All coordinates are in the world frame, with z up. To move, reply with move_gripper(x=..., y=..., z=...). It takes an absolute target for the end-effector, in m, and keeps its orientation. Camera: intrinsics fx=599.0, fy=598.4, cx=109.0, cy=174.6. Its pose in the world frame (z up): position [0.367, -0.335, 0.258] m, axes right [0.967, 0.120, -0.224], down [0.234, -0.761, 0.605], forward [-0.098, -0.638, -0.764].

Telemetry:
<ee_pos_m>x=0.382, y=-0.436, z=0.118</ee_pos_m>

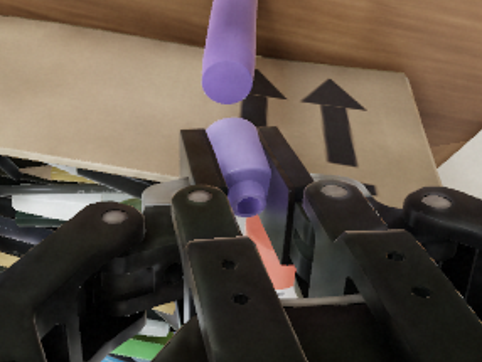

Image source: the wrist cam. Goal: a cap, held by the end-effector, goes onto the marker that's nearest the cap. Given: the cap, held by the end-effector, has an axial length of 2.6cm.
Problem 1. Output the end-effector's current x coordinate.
0.382
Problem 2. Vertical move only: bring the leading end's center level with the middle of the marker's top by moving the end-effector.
move_gripper(x=0.382, y=-0.436, z=0.092)
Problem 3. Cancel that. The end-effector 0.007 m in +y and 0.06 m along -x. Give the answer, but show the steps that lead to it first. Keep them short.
Now at x=0.382, y=-0.436, z=0.118
Move by x=-0.060, y=0.007, z=0.000
x: 0.382 - 0.060 = 0.322
y: -0.436 + 0.007 = -0.429
z: 0.118 + 0.000 = 0.118
Answer: move_gripper(x=0.322, y=-0.429, z=0.118)
